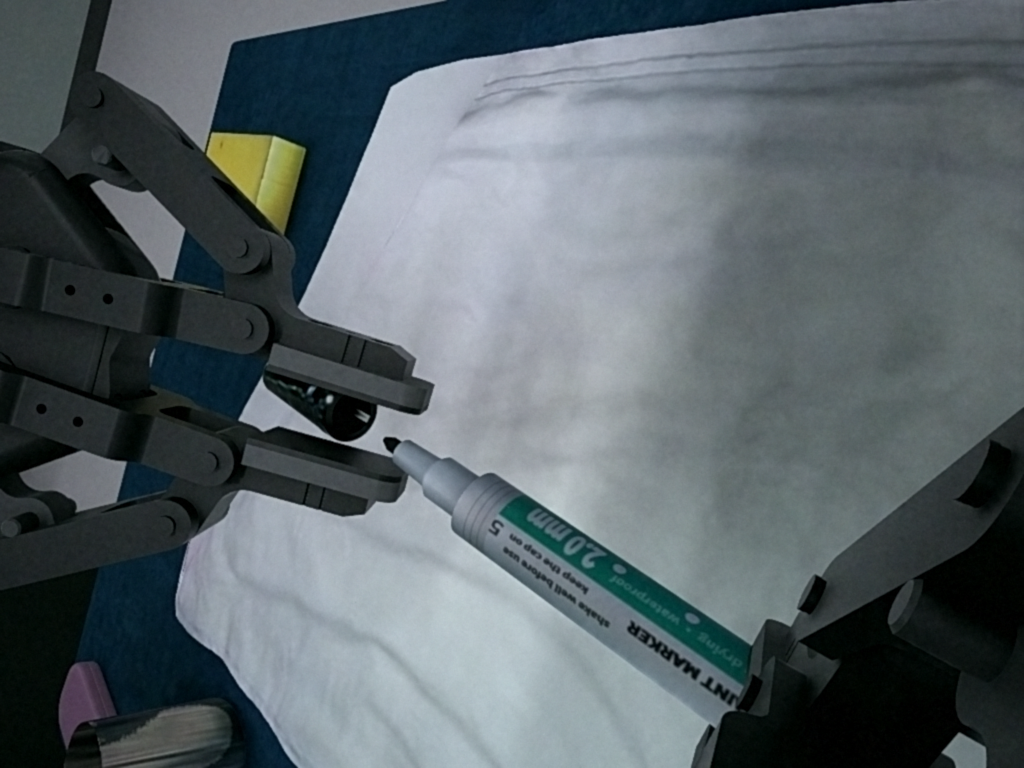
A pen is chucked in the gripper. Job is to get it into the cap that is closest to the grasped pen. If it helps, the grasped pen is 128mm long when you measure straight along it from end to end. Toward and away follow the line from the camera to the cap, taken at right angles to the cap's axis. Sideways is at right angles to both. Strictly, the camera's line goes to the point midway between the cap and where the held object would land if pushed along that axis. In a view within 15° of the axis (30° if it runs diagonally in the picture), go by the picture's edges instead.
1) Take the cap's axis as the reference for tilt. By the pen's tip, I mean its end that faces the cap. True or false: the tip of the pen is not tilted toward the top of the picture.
False
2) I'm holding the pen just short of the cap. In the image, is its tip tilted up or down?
Up
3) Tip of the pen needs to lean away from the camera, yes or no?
Yes
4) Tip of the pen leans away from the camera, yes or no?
No
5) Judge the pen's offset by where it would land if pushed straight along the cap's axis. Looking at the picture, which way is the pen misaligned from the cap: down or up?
Down
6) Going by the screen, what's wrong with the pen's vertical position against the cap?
It's low
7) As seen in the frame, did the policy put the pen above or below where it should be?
Below
